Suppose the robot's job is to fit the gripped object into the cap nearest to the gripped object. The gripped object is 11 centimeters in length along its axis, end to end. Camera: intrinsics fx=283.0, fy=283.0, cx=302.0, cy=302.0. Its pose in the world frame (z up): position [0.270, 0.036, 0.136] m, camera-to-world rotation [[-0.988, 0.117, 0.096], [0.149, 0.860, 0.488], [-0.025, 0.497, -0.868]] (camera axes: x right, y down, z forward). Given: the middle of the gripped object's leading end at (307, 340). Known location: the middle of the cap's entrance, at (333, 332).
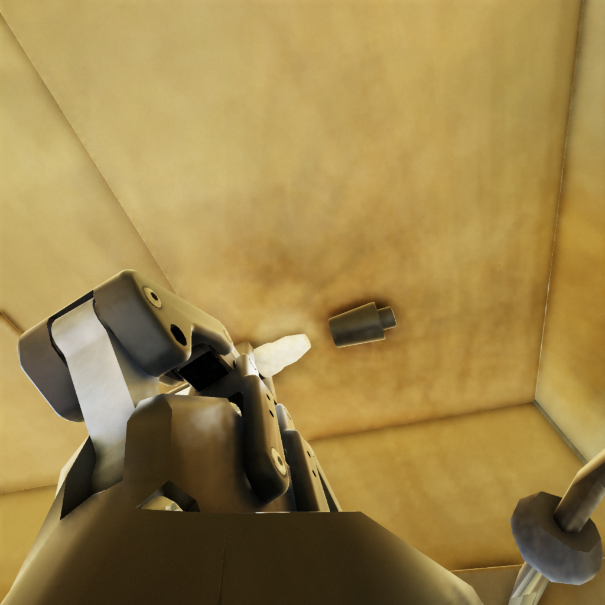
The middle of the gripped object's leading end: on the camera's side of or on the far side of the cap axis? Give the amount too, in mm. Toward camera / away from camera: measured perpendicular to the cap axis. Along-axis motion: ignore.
Unclear from this view: somewhere between 4.0 mm to the camera's side and 12.0 mm to the far side. I'd look again from closer, or from another side.
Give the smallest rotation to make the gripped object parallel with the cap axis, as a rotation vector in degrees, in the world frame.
[-1, 4, -10]
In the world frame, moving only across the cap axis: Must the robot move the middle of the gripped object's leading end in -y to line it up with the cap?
Yes
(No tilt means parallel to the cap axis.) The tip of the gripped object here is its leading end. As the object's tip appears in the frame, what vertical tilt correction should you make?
Tip tilted down
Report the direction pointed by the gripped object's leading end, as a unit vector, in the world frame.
[-0.93, -0.37, -0.06]
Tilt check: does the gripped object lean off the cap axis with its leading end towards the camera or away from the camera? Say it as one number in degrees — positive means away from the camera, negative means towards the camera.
-2
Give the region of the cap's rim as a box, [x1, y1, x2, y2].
[329, 319, 338, 347]
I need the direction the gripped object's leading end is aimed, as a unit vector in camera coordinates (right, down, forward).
[0.86, -0.46, -0.22]
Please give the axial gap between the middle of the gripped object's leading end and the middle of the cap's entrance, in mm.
15.0
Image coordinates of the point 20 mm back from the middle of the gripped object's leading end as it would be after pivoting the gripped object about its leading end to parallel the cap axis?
(272, 350)
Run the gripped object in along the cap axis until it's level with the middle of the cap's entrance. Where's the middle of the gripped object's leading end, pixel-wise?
(334, 333)
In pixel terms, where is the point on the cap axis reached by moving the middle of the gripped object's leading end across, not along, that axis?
(306, 340)
